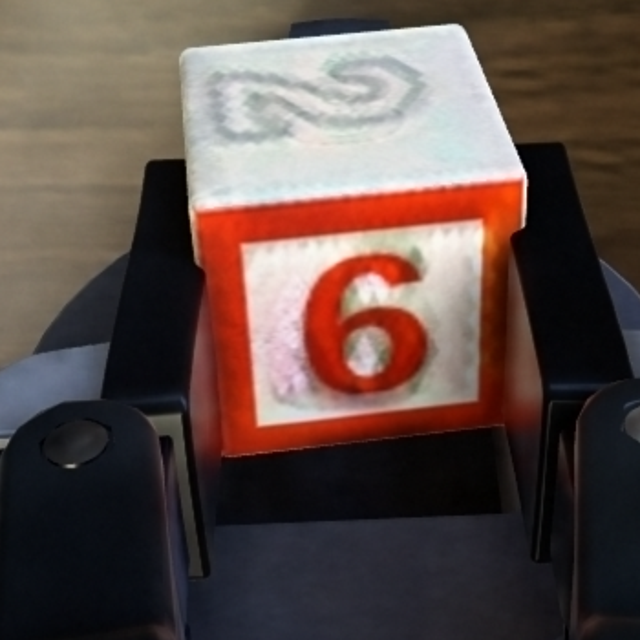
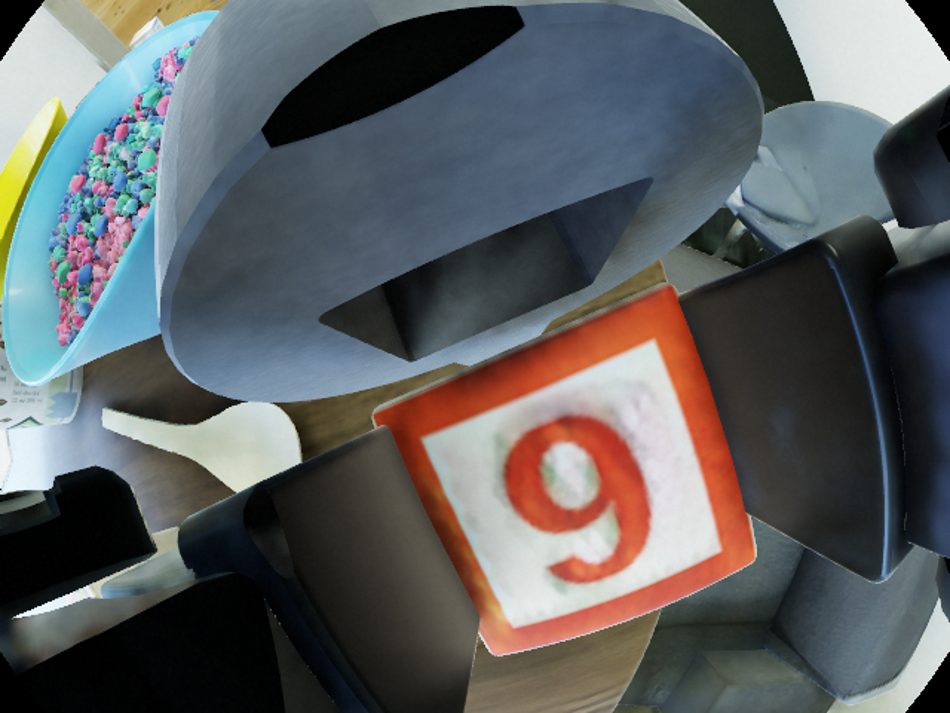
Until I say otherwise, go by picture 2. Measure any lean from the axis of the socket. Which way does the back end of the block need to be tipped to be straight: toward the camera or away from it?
The back end needs to be tipped toward the camera.
